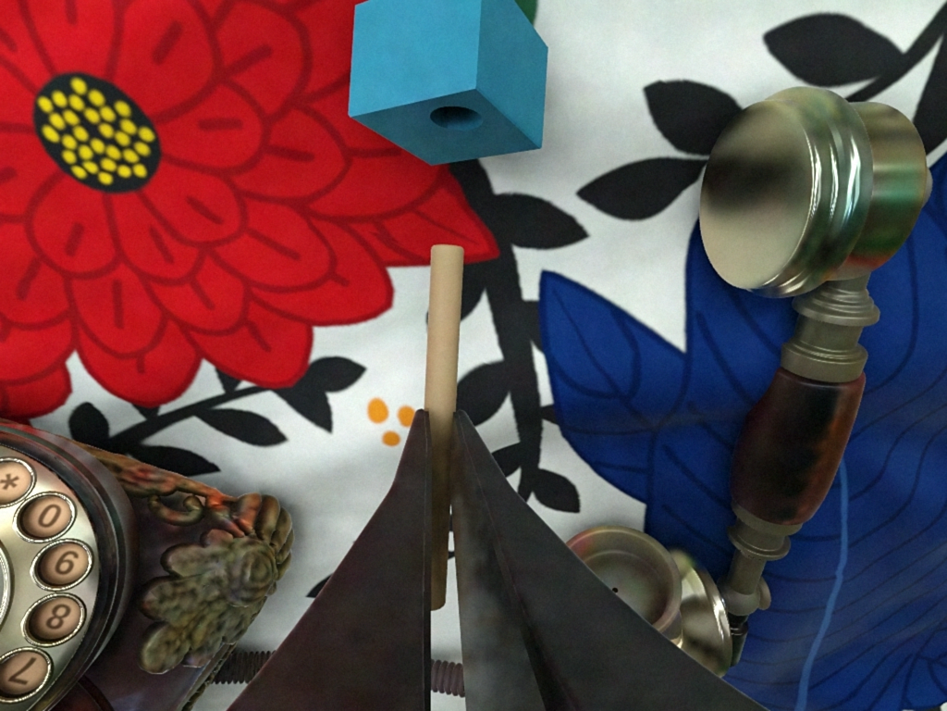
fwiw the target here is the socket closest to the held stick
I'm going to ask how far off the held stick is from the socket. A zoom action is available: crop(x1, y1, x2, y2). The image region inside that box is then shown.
crop(370, 10, 700, 340)
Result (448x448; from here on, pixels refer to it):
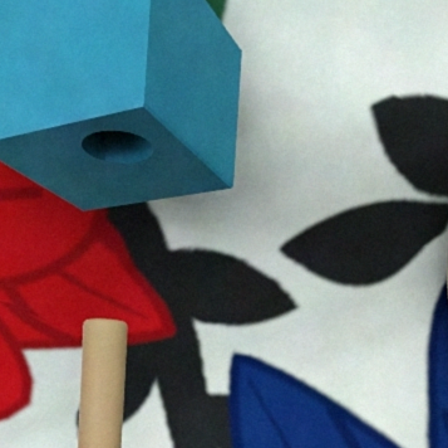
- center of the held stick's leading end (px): (105, 321)
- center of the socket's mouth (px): (117, 147)
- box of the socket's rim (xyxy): [81, 130, 153, 163]
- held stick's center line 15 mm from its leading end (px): (101, 406)
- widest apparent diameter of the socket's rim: 73 px
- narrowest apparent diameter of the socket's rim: 32 px
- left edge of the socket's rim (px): (81, 144)
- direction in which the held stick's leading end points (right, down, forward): [0.05, -1.00, -0.08]
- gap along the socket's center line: 28.7 mm
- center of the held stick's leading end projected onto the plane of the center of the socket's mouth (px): (116, 158)
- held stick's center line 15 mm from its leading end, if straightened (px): (100, 406)

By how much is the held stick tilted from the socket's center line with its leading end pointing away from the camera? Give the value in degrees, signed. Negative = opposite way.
-5

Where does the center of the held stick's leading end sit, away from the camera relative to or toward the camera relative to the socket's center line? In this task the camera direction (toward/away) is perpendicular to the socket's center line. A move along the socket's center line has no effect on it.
away

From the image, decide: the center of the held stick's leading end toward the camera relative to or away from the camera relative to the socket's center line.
away
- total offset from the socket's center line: 4.4 mm
